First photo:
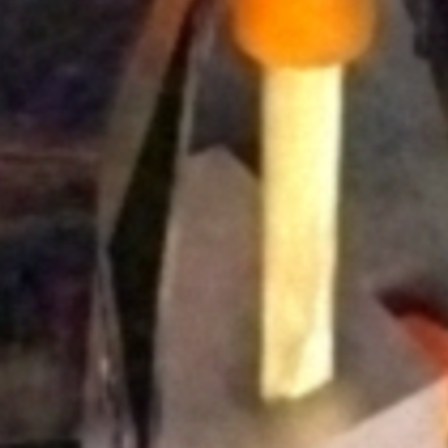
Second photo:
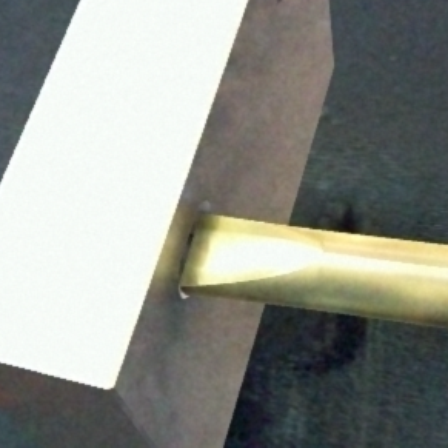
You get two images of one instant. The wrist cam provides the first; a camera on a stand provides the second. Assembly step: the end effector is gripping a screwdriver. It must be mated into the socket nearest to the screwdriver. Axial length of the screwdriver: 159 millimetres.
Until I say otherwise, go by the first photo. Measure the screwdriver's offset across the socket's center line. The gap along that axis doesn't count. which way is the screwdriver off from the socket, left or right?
right
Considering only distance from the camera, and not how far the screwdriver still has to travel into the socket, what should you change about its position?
Move it farther from the camera
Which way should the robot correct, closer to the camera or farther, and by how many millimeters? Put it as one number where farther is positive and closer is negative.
+3.1 mm
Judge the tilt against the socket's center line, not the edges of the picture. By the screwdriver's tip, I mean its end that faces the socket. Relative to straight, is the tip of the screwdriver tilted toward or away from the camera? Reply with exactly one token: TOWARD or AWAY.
AWAY
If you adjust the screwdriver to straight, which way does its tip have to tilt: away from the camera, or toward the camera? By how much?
Toward the camera, 7 degrees
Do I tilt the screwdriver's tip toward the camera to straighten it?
Yes.
